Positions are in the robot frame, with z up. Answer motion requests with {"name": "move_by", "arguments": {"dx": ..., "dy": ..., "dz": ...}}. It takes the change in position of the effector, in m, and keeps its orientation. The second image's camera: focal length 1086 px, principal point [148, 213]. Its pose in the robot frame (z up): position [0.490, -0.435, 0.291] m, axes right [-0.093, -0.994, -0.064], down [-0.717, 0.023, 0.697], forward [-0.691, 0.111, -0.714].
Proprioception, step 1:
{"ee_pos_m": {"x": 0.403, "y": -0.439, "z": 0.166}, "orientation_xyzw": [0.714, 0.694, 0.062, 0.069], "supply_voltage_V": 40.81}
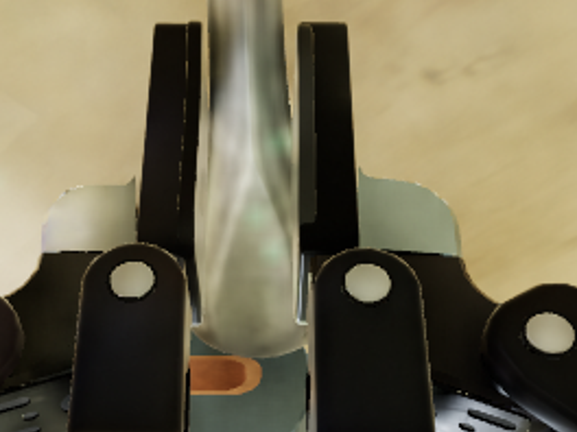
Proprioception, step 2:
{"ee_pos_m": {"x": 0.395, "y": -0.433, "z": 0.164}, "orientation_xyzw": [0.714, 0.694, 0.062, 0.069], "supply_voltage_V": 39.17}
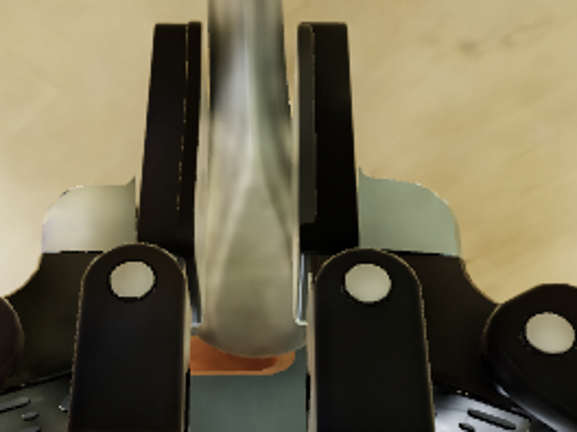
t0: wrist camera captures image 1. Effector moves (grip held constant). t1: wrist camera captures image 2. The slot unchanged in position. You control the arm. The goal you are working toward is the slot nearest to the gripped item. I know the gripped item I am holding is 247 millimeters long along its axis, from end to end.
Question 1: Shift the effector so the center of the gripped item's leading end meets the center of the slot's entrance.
{"name": "move_by", "arguments": {"dx": 0.000, "dy": 0.010, "dz": 0.000}}

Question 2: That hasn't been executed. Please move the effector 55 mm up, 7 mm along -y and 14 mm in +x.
{"name": "move_by", "arguments": {"dx": 0.014, "dy": -0.007, "dz": 0.055}}

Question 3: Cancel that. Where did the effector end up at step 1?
{"x": 0.403, "y": -0.439, "z": 0.166}
